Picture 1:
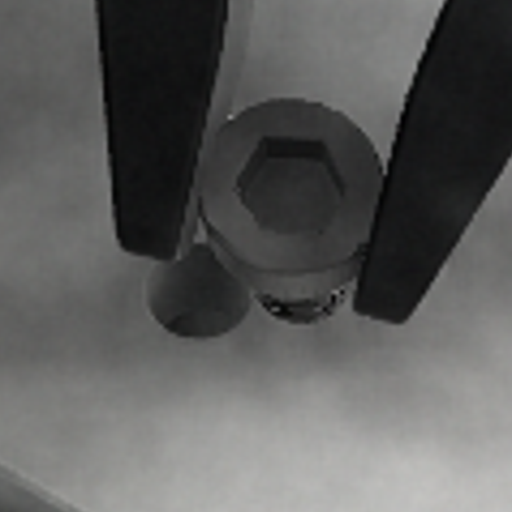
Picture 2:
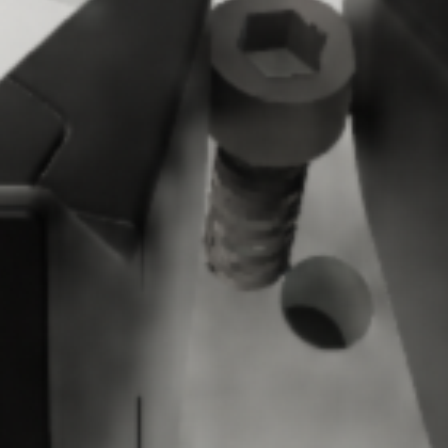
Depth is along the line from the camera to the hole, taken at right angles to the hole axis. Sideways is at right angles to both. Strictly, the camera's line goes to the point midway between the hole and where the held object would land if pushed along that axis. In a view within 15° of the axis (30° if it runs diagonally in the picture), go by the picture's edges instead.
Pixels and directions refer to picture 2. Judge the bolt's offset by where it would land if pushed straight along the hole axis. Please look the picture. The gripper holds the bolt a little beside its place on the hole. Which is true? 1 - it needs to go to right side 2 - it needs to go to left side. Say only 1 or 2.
1
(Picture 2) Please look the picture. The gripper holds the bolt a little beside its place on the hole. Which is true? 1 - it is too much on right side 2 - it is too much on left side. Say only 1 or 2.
2
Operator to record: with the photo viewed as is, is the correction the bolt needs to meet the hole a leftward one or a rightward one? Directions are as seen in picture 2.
Rightward
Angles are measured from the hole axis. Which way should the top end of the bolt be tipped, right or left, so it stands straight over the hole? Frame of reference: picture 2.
It should be tipped right.
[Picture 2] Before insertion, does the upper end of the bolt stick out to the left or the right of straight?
left
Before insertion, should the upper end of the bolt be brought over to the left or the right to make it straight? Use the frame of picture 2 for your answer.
right
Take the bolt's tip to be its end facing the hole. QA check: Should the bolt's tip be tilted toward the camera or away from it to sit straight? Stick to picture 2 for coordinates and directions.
The tip should be tilted 11° away from the camera.
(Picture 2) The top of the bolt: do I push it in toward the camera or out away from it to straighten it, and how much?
In toward the camera, 11 degrees
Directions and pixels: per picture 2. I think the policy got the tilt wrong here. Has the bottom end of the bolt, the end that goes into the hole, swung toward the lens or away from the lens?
toward
